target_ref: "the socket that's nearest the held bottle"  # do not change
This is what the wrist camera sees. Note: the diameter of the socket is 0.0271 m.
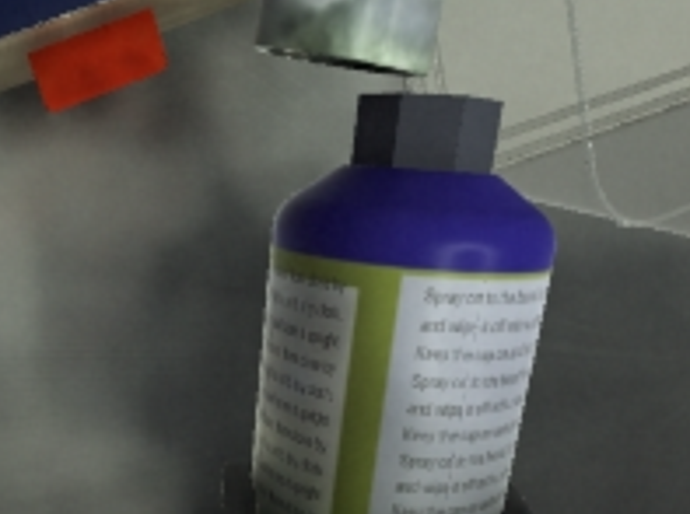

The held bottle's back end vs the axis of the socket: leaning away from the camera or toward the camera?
toward
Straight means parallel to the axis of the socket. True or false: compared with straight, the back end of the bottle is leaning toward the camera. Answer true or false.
true
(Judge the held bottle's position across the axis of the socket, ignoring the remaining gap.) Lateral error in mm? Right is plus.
17 mm
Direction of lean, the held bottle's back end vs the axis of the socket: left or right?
right
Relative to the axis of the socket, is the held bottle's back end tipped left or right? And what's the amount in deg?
right, 6°
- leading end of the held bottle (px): (428, 100)
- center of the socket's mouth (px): (339, 62)
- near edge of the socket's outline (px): (335, 57)
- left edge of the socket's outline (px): (264, 50)
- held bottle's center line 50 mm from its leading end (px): (389, 373)
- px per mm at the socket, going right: 5.6
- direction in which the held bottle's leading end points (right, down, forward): [0.06, -0.95, -0.31]
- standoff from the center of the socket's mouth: 4 mm
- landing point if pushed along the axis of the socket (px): (433, 77)
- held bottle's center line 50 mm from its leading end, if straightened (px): (362, 364)
